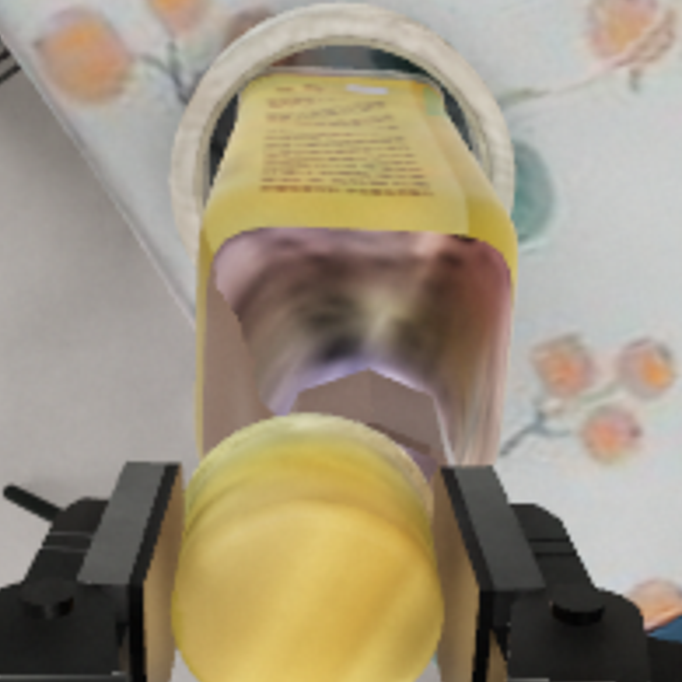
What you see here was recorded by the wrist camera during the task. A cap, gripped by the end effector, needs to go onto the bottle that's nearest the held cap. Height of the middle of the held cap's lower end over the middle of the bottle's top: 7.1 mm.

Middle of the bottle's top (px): (366, 514)
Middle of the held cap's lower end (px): (307, 528)
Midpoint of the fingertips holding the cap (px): (308, 558)
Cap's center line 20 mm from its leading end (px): (307, 617)
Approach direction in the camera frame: [0.05, -0.23, 0.97]
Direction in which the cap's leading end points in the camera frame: [0.04, -0.25, 0.97]
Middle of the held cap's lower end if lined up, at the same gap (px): (368, 540)
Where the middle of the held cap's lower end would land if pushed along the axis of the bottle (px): (307, 502)
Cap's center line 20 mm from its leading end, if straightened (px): (306, 614)
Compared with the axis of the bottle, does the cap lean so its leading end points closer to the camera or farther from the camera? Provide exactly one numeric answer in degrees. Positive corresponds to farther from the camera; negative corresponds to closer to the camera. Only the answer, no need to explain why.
-1
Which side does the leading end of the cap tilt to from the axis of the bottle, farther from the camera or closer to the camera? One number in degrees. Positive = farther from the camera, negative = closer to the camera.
-1
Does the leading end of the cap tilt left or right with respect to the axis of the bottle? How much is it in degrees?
0°
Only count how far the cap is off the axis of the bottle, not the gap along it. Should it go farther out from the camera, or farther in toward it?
Farther out from the camera, 2.1 mm.
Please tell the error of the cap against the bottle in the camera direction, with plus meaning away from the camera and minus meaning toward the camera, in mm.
-2.1 mm
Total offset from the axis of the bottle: 7.9 mm
